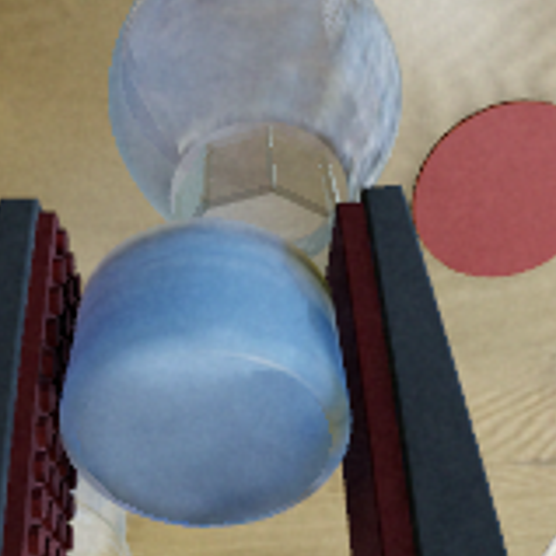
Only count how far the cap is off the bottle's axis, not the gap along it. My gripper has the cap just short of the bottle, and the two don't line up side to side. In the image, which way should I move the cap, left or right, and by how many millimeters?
Right, 7.2 mm
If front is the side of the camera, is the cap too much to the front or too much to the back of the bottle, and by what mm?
Too much to the front, 1.3 mm.
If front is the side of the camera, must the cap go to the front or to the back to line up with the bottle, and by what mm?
To the back, 1.3 mm.
